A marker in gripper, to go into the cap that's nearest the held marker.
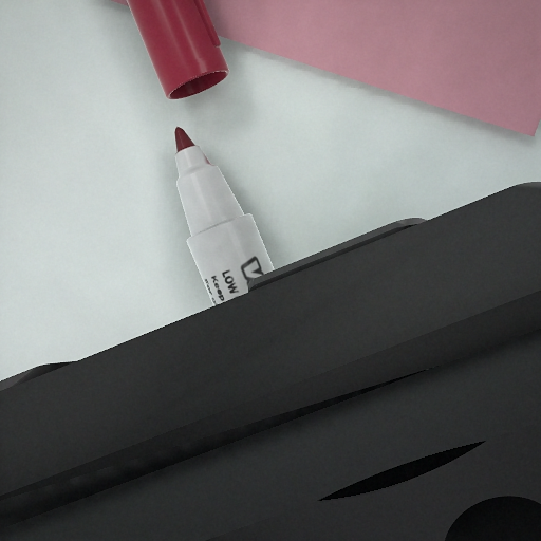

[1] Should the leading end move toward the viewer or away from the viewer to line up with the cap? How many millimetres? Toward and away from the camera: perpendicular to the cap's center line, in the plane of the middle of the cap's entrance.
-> 1 mm toward

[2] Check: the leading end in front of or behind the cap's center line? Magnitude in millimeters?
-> 1 mm behind

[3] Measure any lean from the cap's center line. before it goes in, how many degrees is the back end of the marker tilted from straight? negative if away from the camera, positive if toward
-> +6°

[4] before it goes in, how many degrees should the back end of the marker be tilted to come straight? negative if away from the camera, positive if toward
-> -6°
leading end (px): x=176, y=126
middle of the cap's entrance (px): x=198, y=85
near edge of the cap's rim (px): x=196, y=78
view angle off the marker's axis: 74°
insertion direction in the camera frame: [-0.38, -0.91, -0.16]
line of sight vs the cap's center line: 78°
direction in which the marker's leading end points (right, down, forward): [-0.38, -0.92, -0.05]
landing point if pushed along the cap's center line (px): x=165, y=100
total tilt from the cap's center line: 6°
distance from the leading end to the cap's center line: 8 mm
